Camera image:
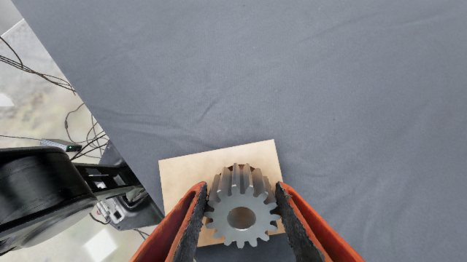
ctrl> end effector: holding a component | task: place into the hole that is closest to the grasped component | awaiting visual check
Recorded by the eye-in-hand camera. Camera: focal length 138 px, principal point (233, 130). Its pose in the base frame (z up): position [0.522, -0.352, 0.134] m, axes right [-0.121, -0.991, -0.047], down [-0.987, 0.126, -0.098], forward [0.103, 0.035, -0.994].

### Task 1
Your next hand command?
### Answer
Tilt the component's back end 19.3° toward the camera, pivoting on its leading end. Move the component 5.6 mm away from the camera. Then guide it straight in.
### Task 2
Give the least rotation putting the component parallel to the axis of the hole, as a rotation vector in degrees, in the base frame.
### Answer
[2, 19, 0]
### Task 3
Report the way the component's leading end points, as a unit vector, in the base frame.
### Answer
[0.33, -0.03, -0.94]
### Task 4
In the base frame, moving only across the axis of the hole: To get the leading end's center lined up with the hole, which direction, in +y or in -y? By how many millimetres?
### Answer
+y, 0.7 mm
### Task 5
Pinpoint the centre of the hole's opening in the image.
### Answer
(240, 192)
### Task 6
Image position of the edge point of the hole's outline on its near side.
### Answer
(240, 163)
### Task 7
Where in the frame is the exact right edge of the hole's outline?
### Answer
(268, 192)
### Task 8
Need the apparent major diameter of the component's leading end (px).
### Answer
58 px
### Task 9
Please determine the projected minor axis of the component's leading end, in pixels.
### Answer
51 px
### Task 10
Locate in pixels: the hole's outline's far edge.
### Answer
(240, 221)
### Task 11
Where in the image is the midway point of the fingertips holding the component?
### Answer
(240, 194)
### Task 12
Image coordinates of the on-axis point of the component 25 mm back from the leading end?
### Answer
(241, 218)
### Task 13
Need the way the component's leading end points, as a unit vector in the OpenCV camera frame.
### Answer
[0.03, -0.24, 0.97]
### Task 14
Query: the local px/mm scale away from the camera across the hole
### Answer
1.3
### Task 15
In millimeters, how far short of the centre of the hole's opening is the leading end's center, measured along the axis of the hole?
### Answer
10.1 mm
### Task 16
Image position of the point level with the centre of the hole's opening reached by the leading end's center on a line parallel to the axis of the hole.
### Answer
(240, 184)
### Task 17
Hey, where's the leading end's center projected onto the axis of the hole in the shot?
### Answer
(240, 197)
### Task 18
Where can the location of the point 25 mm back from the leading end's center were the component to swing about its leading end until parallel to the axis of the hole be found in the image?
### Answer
(240, 203)
